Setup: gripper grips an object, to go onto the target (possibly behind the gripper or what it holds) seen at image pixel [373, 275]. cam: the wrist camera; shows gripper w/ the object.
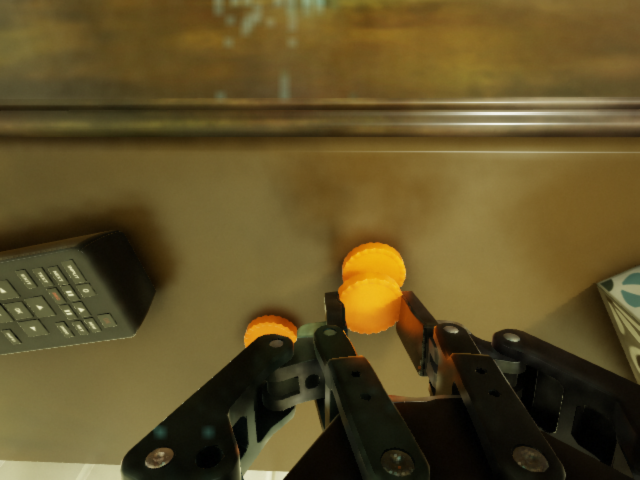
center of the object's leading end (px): [368, 299]
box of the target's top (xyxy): [342, 248, 406, 300]
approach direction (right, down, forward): [0.04, -0.49, 0.87]
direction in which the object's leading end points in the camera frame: [-0.03, -0.45, 0.89]

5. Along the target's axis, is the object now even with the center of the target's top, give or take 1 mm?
no
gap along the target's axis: 12.8 mm
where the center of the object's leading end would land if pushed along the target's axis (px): [366, 283]

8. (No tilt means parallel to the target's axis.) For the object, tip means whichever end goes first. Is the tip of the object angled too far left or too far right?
Too far left

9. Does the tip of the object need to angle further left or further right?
Further right

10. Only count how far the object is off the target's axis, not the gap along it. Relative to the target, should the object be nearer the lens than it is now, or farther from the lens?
Nearer
